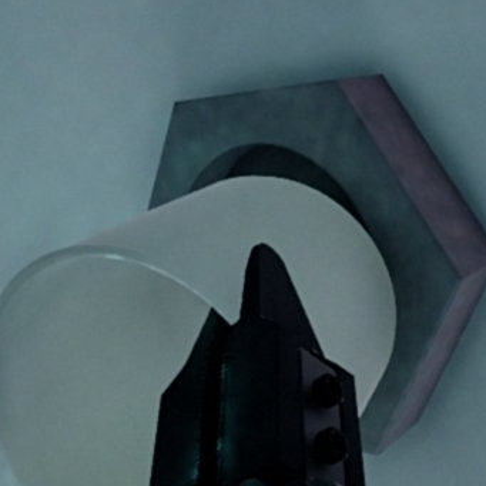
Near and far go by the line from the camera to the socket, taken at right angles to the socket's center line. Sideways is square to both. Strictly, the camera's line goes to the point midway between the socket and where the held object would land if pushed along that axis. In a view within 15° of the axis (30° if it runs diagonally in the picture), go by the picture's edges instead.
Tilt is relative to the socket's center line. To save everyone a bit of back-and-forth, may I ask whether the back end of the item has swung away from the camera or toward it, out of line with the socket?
Toward

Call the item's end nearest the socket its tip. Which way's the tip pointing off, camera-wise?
Away from the camera.

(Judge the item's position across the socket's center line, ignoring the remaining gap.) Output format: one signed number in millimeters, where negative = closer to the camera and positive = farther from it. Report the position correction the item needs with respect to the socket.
6

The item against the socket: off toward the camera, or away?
toward the camera

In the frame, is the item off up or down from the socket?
down

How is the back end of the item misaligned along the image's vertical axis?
Tilted down
